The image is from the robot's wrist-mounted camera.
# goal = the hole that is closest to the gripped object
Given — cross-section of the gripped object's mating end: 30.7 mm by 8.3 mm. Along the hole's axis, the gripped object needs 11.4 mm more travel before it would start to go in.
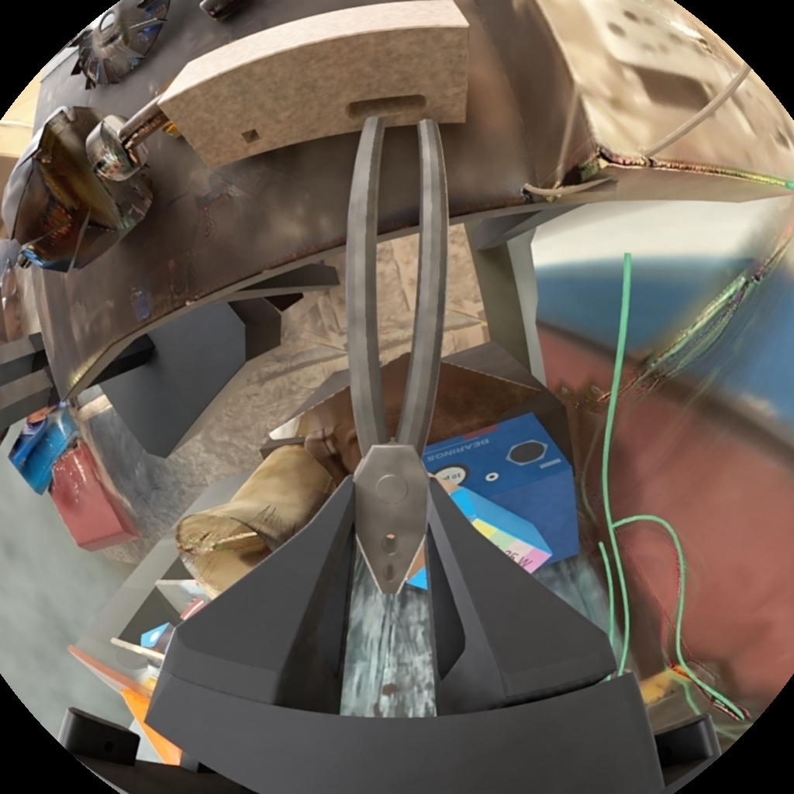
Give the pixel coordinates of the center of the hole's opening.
(386, 106)
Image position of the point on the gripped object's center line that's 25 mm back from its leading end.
(399, 178)
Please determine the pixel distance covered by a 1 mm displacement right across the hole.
2.7
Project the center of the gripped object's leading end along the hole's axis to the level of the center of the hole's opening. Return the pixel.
(400, 106)
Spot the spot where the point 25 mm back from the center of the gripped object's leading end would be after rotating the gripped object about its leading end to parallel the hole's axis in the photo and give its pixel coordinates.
(404, 166)
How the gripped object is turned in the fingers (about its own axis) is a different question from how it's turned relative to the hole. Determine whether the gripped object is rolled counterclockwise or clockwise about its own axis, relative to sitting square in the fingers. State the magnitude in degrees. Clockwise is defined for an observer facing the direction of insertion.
1° clockwise
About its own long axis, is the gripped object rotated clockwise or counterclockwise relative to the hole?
Clockwise
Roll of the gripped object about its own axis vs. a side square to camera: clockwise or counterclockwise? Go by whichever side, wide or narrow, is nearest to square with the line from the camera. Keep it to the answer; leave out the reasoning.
Clockwise
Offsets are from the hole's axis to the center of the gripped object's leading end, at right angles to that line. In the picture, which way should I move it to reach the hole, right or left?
left
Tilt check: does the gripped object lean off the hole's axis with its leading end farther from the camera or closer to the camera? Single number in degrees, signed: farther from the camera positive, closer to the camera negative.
-15
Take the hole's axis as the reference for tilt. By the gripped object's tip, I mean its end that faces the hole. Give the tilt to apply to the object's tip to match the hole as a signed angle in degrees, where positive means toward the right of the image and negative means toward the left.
-4°
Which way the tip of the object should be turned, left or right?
It should be turned to the left.
